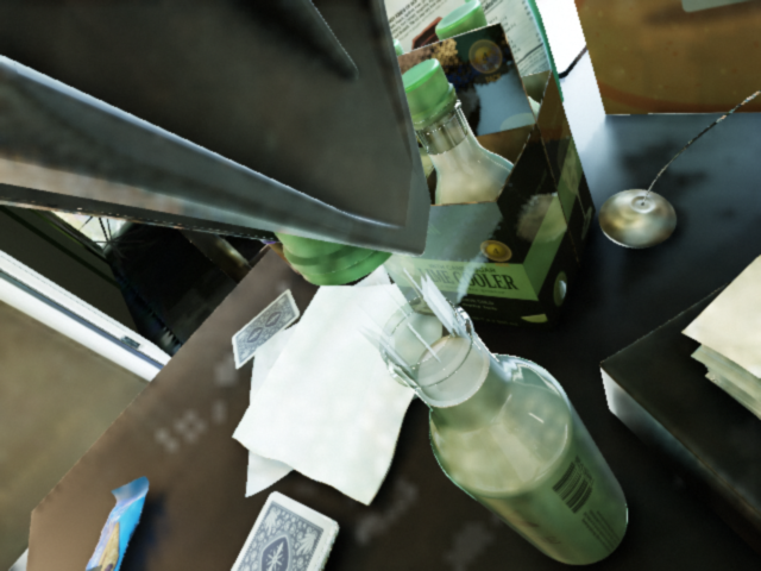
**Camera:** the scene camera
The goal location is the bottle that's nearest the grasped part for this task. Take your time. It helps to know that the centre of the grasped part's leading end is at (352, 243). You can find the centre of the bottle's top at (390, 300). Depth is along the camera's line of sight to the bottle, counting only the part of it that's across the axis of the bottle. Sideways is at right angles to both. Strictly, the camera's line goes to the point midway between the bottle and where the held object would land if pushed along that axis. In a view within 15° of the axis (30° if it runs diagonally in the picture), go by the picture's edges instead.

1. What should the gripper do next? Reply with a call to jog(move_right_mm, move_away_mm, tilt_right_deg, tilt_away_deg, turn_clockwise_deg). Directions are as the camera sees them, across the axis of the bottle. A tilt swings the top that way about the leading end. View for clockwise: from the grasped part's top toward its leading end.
jog(-1.9, -1.3, -8, 4, 0)
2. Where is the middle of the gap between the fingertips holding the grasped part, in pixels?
(367, 223)
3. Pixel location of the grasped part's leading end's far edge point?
(333, 221)
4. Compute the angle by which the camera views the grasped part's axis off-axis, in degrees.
57.9
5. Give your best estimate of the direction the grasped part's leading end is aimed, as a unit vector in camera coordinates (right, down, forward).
[0.40, 0.67, 0.63]
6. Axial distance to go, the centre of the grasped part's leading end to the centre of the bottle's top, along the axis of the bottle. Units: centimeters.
1.78 cm
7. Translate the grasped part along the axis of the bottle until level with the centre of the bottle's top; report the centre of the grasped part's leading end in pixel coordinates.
(394, 293)
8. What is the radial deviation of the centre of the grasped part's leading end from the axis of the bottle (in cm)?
0.23
